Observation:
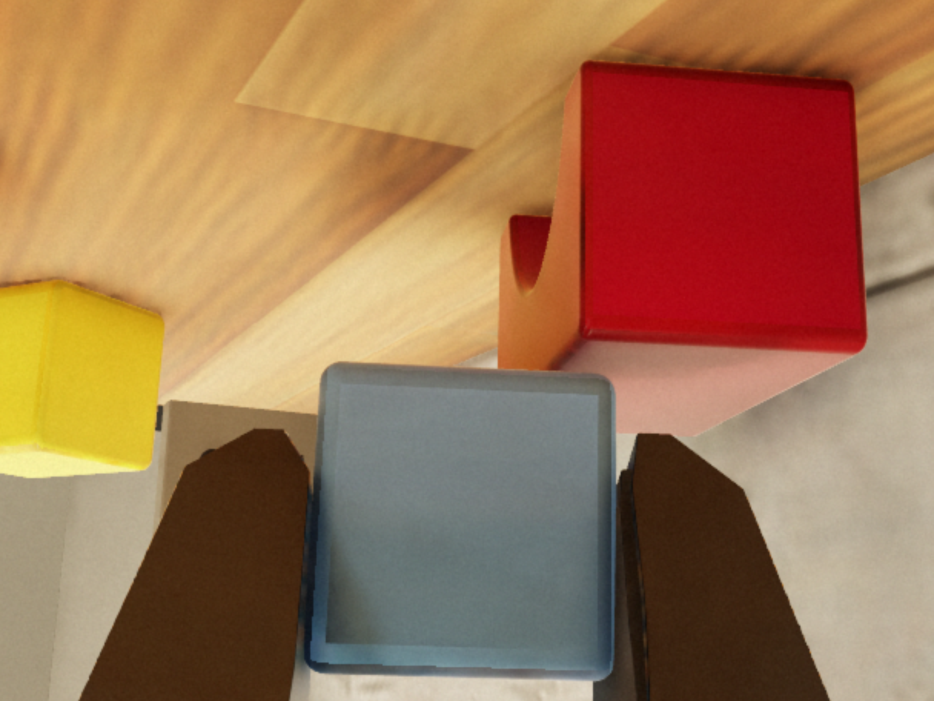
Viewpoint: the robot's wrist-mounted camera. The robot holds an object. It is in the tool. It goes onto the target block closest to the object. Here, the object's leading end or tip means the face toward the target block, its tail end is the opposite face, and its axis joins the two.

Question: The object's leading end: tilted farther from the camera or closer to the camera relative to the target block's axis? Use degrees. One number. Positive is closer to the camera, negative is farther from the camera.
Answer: 0
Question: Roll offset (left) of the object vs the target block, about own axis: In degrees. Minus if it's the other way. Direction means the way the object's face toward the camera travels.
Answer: 3
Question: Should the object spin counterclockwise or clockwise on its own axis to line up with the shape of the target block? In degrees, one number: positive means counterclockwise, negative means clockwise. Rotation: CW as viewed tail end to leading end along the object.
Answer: -3
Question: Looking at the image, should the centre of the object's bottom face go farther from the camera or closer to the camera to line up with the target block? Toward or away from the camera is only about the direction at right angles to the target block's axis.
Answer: Farther
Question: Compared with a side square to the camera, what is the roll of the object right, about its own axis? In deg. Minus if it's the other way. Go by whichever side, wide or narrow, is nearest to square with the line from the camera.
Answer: 3
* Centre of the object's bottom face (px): (451, 419)
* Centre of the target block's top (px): (650, 398)
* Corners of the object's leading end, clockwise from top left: (321, 355), (618, 369), (538, 461), (338, 453)
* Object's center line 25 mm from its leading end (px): (444, 640)
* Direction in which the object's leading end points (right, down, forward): [0.03, -0.97, 0.26]
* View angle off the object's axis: 80°
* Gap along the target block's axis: 4 mm
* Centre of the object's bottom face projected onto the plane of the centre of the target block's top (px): (452, 387)
